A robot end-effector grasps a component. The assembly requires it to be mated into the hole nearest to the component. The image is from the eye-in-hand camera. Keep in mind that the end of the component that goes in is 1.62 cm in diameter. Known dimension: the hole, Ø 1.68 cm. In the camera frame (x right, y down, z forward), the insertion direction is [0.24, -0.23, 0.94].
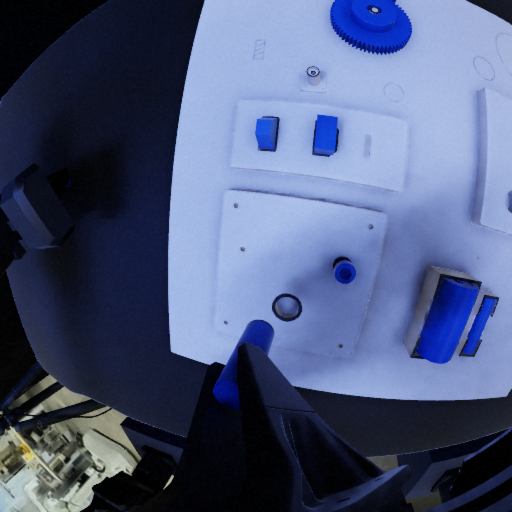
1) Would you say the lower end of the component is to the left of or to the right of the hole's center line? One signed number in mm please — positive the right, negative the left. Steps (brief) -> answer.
Leading end at [260, 331], hole at [287, 308]
Gap along the axis ≈ 46.5 mm
Pushed straight in, it lands at [274, 299]
Its miss has a component of 14.5 px to the left
Scale that way ≈ 1.4 px/mm
Offset = 14.5 / 1.4 = 10.4 mm
Final answer: -10.4

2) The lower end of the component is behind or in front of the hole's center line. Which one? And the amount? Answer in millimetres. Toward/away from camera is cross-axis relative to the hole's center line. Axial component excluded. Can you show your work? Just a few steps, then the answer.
Leading end at [260, 331], hole at [287, 308]
Gap along the axis ≈ 46.5 mm
Pushed straight in, it lands at [274, 299]
Its miss has a component of 4.4 px toward the viewer
Scale that way ≈ 1.26 px/mm
Offset = 4.4 / 1.26 = 3.5 mm
Final answer: in front, 3.5 mm

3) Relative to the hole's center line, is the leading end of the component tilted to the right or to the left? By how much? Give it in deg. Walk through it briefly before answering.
Leading end at [260, 331]
30 mm back along its center line: [245, 366]
If it were straight, that would be at [244, 364]
The difference has a component of 1.4 px to the right
At about 2.25 px/mm, that's 1.4 / 2.25 = 0.6 mm
Its rear end leans asin(0.6 / 30) = 1° that way, so its leading end points to the left
Final answer: left, 1°

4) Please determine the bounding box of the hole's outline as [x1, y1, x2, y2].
[275, 297, 298, 318]

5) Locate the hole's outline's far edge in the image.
[283, 317]

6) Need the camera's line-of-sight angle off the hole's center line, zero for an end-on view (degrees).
26°

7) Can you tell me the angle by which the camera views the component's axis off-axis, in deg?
34°

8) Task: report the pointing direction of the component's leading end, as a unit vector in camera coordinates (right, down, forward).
[0.23, -0.25, 0.94]
